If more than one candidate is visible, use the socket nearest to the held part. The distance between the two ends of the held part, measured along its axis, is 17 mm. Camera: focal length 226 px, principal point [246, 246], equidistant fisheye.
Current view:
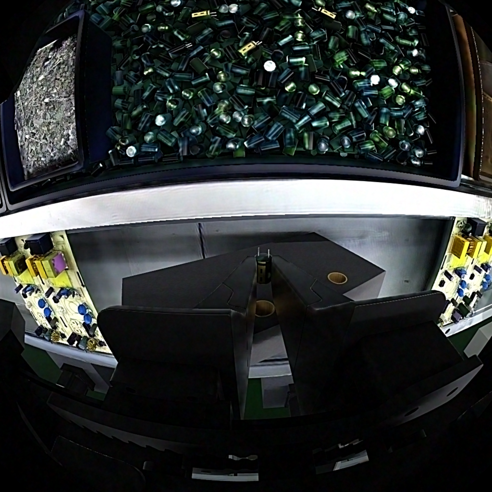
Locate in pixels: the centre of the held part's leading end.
[263, 280]

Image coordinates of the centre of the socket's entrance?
[262, 308]

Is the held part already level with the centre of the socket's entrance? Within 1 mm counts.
No

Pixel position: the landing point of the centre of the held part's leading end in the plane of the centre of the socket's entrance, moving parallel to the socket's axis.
[262, 302]

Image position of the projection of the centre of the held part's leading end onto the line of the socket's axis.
[263, 285]

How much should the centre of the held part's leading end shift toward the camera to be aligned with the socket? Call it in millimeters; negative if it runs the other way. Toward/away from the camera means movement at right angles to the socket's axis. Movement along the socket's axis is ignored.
4.5

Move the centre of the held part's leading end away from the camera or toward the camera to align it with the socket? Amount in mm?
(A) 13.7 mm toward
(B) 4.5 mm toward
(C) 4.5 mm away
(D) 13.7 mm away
B

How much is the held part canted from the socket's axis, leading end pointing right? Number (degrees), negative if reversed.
0
